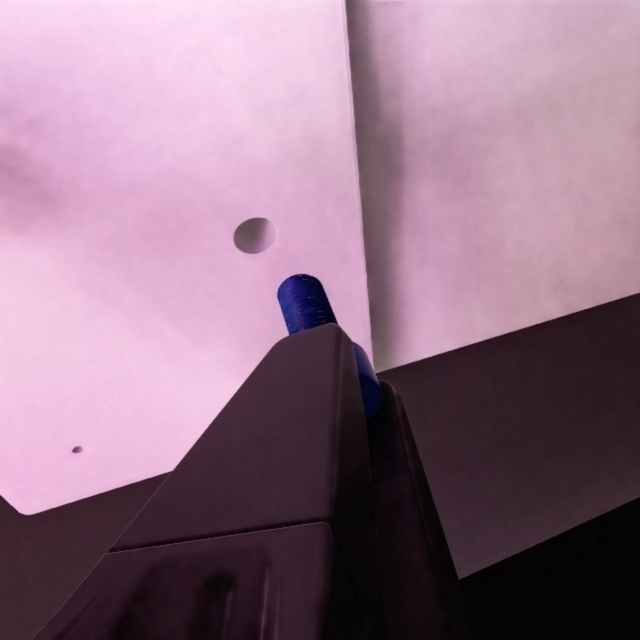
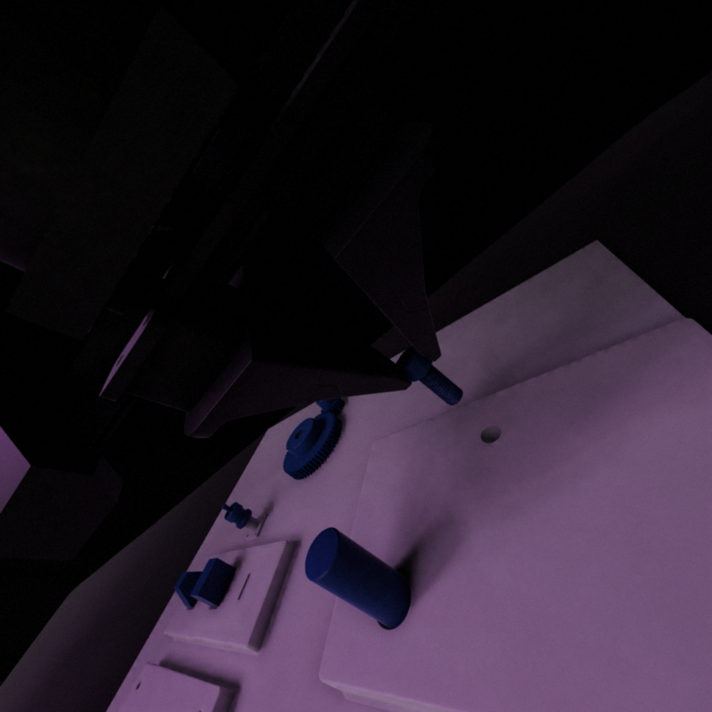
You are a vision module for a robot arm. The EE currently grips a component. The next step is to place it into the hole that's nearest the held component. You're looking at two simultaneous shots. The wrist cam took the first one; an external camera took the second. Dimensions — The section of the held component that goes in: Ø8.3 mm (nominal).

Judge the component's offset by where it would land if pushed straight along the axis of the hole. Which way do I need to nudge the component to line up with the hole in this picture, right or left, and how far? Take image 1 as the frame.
Left, 4.3 mm
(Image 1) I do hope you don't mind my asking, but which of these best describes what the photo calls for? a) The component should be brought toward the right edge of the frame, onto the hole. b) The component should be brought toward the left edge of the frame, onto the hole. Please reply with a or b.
b
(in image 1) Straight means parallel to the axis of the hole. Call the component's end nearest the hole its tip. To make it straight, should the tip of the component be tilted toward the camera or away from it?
The tip should be tilted 7.4° toward the camera.
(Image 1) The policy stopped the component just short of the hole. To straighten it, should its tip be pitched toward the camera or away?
Its tip should be pitched toward the camera.
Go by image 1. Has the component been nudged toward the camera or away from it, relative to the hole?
Toward it
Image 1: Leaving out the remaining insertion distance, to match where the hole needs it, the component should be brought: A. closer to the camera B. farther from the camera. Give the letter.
B
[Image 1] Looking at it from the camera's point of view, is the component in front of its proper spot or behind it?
front
